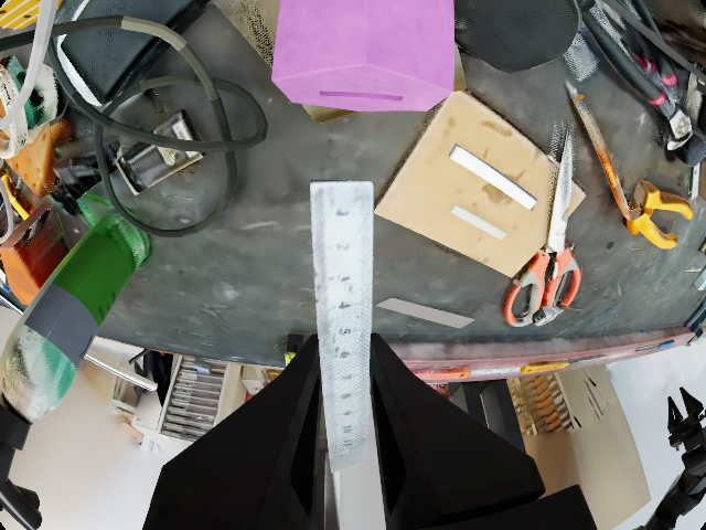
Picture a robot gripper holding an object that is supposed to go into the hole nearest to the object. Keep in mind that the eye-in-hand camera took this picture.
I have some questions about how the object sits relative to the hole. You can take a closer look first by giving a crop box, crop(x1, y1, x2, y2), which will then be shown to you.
crop(170, 0, 590, 420)
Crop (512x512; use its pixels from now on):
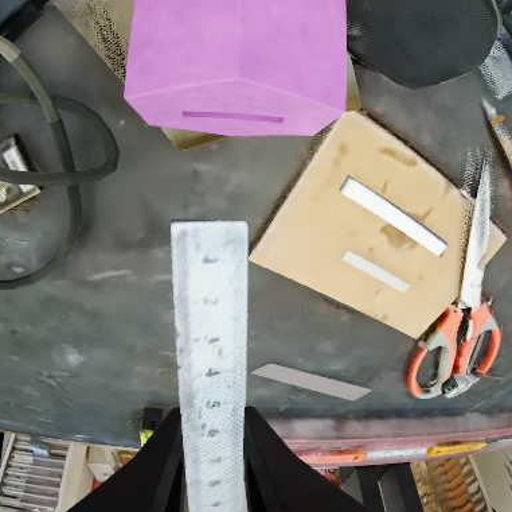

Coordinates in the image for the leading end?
(210, 217)

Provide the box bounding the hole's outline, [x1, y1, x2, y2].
[180, 111, 286, 123]

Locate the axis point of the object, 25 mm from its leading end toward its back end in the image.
(211, 316)

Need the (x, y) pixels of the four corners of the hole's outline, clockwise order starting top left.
(180, 111), (286, 117), (282, 123), (183, 116)

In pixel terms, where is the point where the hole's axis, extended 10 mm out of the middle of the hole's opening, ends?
(231, 155)

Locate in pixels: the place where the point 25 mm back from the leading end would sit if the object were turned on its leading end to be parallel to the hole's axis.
(205, 316)

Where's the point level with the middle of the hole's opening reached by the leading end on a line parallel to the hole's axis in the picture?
(216, 115)

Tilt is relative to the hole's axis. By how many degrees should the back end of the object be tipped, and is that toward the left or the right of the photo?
4°, toward the left.

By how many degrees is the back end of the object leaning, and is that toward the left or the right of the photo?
4°, toward the right.

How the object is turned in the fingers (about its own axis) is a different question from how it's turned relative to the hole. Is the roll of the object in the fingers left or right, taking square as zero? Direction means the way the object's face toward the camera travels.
right

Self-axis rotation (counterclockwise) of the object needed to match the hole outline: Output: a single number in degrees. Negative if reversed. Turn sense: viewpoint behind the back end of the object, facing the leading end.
16

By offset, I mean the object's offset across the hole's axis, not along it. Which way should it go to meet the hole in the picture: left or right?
Right

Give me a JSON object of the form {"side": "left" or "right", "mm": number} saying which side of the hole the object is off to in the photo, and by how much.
{"side": "left", "mm": 4}

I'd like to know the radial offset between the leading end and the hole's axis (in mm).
4
